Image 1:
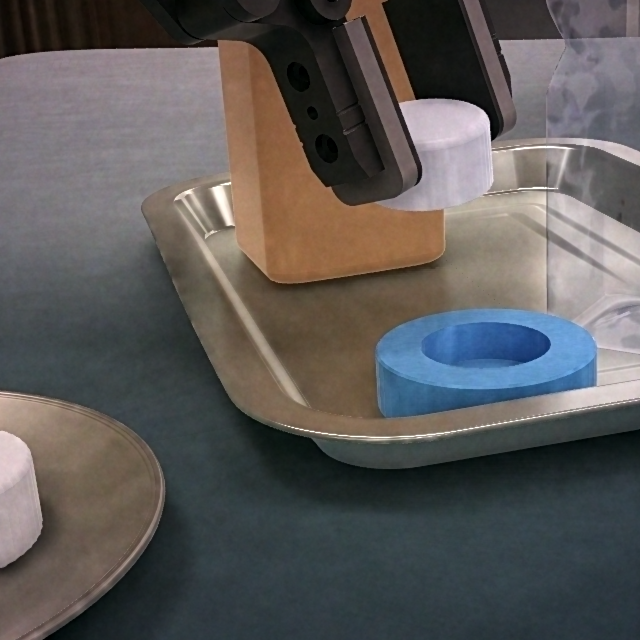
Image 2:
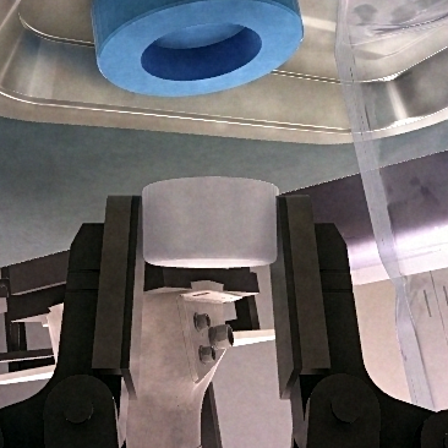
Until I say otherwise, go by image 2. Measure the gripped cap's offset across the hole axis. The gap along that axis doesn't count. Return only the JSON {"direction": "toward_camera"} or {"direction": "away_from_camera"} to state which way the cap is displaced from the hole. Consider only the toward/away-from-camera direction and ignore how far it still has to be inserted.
{"direction": "toward_camera"}
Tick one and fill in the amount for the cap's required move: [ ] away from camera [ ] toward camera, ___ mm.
Away from camera, 12.1 mm
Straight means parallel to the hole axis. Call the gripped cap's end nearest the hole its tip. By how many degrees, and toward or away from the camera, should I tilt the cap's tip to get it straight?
3.9 degrees, away from the camera.
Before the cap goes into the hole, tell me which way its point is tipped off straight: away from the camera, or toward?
Toward
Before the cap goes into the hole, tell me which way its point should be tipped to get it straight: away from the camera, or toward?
Away
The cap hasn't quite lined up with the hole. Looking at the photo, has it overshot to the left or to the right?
It has overshot to the left.
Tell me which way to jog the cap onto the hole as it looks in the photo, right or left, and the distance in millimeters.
Right, 3.1 millimeters
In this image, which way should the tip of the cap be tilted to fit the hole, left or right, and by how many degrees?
Left, 8.9 degrees
